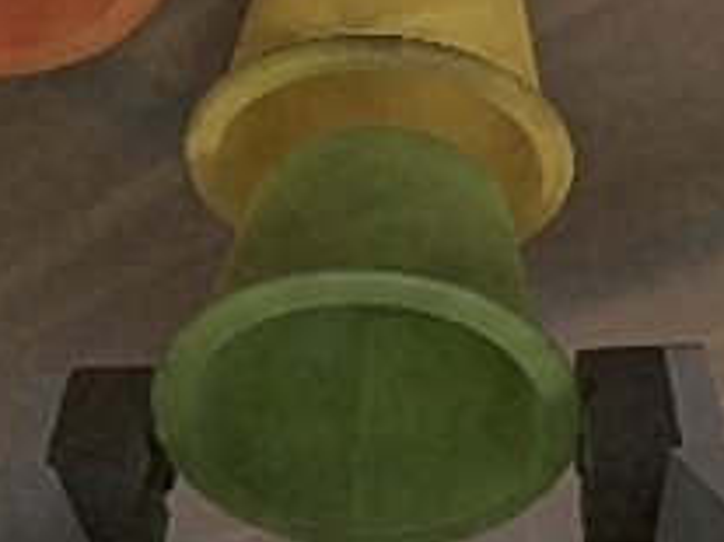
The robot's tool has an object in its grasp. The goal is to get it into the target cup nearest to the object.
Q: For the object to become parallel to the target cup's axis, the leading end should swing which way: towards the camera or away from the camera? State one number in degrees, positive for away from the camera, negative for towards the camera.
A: -17.7
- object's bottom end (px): [378, 228]
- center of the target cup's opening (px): [377, 179]
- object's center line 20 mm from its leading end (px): [372, 329]
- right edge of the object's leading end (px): [509, 237]
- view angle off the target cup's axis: 54.8°
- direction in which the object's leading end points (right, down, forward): [0.02, -0.70, 0.72]
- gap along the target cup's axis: 8.5 mm
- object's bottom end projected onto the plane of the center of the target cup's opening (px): [382, 178]
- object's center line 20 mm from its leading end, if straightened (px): [370, 357]
